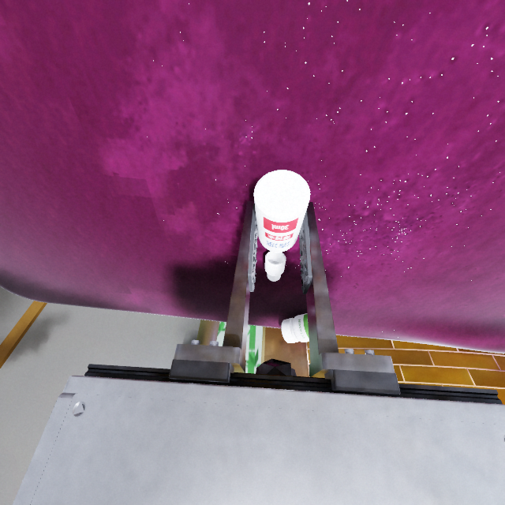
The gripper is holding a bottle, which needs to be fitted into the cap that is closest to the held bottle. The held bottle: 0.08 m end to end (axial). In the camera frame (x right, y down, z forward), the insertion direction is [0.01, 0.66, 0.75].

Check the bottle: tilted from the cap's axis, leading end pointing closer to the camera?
No

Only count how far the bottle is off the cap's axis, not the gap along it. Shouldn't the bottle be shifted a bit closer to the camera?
No
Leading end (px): [276, 245]
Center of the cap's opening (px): [275, 257]
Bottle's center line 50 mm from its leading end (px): [279, 218]
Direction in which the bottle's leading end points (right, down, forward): [0.06, 0.31, 0.95]
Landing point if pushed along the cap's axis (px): [275, 260]
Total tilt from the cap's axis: 23.6°
